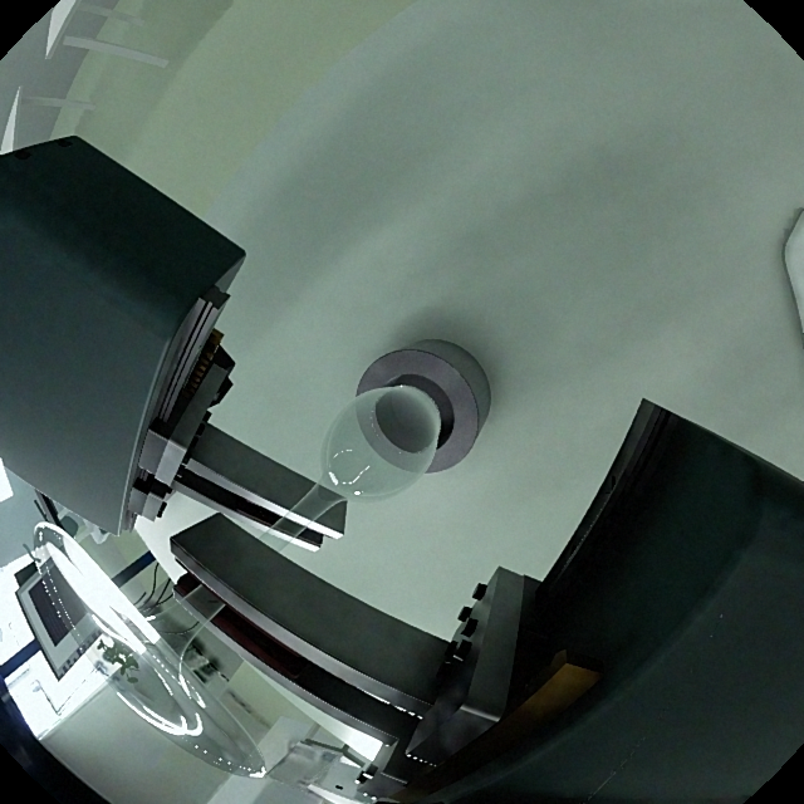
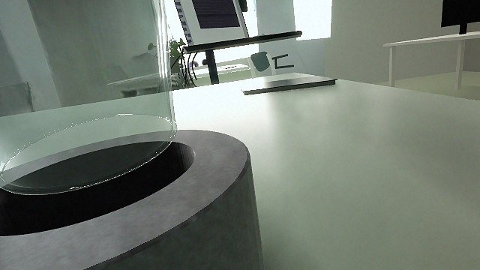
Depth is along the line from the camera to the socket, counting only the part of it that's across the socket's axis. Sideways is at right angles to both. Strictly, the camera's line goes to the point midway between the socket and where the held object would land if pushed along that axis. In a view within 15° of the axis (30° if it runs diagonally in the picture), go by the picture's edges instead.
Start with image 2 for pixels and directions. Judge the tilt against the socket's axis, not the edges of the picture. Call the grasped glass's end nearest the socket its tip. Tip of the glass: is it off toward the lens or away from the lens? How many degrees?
Away from the lens, 10°

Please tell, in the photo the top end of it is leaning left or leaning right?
left

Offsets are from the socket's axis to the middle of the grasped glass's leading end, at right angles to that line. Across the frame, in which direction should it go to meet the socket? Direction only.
left

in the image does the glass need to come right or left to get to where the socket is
left

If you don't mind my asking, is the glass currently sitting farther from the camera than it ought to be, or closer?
farther
